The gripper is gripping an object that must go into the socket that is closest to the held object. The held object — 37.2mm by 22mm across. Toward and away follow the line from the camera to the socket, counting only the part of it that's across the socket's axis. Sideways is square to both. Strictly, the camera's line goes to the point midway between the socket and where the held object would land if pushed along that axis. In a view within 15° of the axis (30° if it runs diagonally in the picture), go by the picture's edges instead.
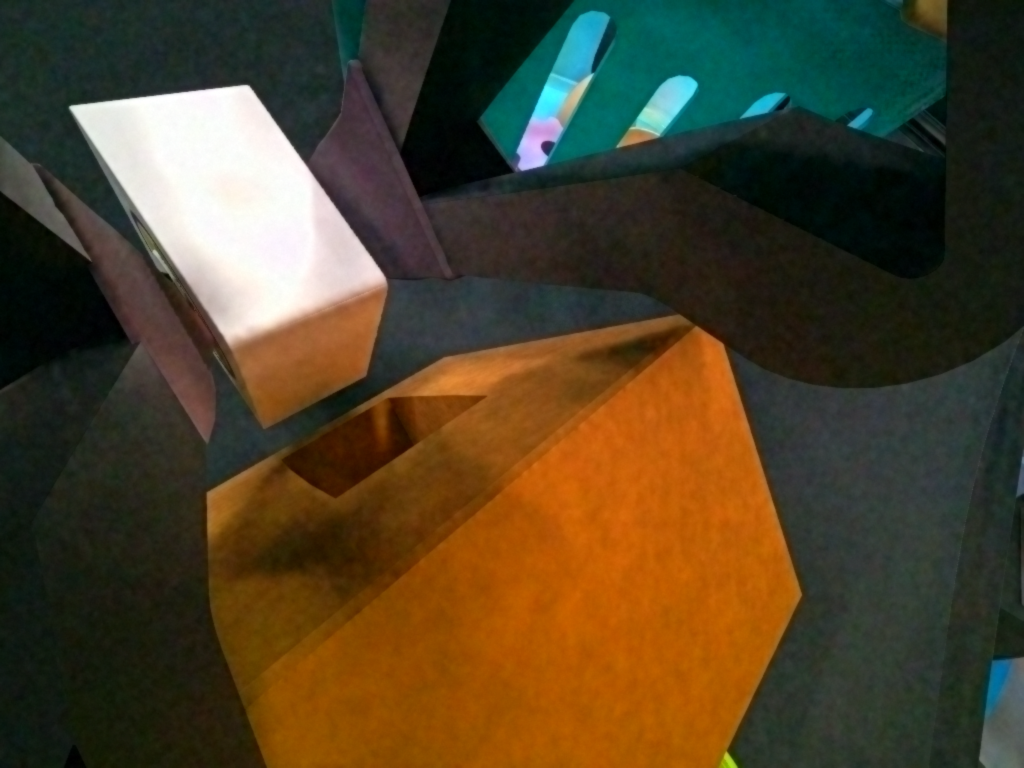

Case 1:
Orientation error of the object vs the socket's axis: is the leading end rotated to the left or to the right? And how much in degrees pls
3.9° right

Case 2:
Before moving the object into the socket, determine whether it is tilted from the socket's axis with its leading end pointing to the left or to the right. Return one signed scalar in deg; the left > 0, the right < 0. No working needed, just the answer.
-3.9

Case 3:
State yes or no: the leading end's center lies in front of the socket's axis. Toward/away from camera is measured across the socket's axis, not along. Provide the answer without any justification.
no

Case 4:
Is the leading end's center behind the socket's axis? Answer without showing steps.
yes

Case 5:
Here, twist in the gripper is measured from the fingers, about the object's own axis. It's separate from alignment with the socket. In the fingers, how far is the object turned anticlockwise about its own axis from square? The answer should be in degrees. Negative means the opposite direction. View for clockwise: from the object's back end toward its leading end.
4.0

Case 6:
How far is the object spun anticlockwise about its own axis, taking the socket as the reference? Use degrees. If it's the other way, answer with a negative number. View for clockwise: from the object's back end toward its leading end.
-1.0

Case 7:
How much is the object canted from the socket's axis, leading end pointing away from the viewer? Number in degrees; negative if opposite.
-21.5

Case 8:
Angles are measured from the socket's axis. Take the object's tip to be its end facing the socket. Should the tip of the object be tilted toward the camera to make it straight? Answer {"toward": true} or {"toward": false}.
{"toward": false}

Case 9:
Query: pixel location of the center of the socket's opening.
[369, 432]

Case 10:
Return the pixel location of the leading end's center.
[318, 367]

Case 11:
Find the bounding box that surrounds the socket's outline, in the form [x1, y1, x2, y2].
[278, 394, 490, 500]

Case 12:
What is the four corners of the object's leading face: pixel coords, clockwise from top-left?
[230, 348], [390, 282], [366, 378], [265, 431]

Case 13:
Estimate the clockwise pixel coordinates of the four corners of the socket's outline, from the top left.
[278, 460], [389, 396], [490, 394], [332, 500]

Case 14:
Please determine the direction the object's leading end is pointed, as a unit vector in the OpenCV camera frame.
[0.58, 0.81, -0.07]

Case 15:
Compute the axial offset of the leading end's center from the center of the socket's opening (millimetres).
11.7

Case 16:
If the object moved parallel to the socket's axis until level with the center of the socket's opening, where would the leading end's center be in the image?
[354, 428]

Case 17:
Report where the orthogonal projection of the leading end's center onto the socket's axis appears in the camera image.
[330, 364]

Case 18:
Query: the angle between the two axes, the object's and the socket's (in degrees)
21.8
